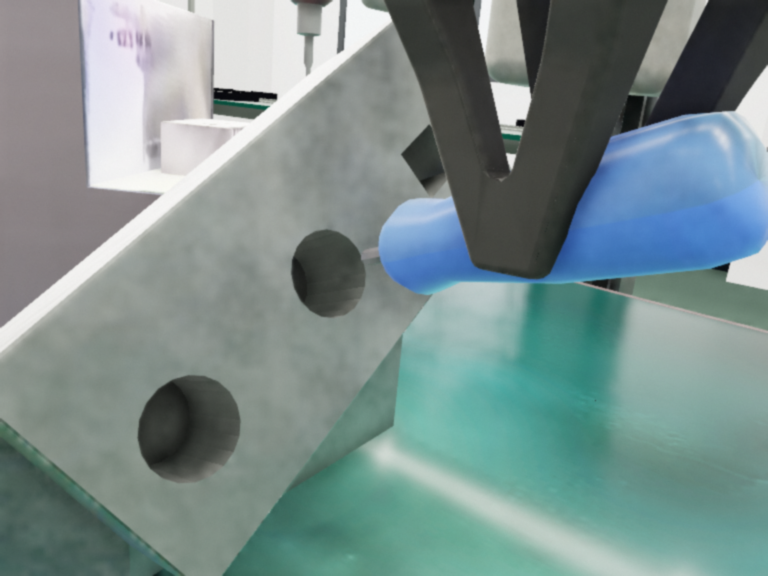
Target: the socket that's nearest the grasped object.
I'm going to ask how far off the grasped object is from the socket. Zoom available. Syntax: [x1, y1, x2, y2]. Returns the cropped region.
[210, 80, 530, 400]
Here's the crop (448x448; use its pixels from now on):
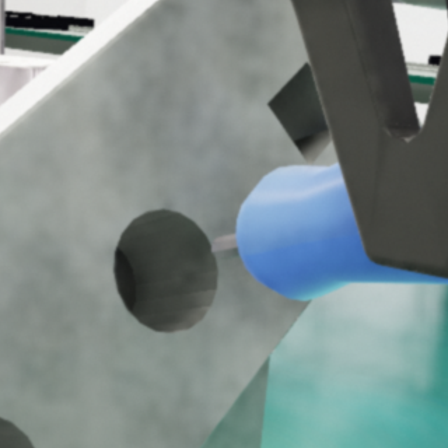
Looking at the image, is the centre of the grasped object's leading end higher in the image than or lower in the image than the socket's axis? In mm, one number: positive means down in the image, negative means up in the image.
-2
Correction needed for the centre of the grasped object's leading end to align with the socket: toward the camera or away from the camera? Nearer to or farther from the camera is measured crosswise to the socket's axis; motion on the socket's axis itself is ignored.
toward
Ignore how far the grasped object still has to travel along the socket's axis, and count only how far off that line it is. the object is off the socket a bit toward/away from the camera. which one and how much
away, 7 mm
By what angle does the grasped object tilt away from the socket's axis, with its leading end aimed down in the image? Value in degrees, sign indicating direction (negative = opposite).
-1
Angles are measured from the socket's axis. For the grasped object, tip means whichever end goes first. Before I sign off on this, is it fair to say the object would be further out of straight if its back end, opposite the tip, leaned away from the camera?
No
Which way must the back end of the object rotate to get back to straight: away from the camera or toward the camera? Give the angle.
Away from the camera, 2°
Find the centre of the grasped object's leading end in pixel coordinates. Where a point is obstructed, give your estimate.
(220, 248)
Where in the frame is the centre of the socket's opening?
(168, 270)
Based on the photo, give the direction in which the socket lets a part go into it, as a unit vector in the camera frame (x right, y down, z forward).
[-0.62, 0.10, 0.78]
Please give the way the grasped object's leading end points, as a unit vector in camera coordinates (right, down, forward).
[-0.59, 0.08, 0.80]
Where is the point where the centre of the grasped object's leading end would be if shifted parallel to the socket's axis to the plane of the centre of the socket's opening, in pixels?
(198, 253)
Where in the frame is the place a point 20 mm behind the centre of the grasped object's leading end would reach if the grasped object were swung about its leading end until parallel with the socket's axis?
(298, 231)
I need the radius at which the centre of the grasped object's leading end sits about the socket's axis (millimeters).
7 mm
